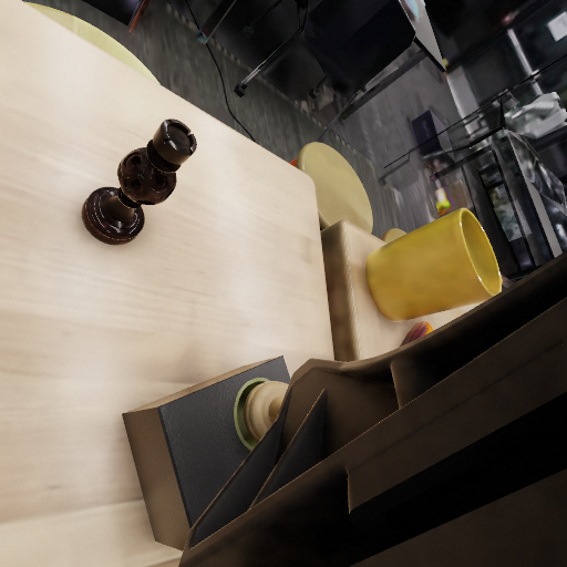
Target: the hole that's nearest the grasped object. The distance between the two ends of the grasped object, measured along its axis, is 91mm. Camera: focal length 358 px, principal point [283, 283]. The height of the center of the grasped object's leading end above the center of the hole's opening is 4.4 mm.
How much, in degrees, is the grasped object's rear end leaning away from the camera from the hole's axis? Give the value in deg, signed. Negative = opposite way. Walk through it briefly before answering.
If it were straight, the grasped object would be seen about 42° from end-on
It's seen about 26° from end-on
Its rear end leans 42 - 26 = 16° towards the camera, so its leading end points away from the camera
So: -16
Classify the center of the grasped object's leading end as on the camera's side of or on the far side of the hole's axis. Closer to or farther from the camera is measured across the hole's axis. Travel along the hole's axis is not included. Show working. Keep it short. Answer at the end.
Leading end at [270, 413], hole at [262, 414]
Gap along the axis ≈ 4.4 mm
Pushed straight in, it lands at [265, 414]
Its miss has a component of 2.4 px away from the camera
Scale that way ≈ 1.52 px/mm
Offset = 2.4 / 1.52 = 1.6 mm
So: far side
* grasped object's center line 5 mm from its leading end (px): [275, 413]
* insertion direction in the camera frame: [-0.68, 0.31, 0.66]
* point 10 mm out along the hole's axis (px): [276, 413]
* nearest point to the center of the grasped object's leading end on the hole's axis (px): [268, 413]
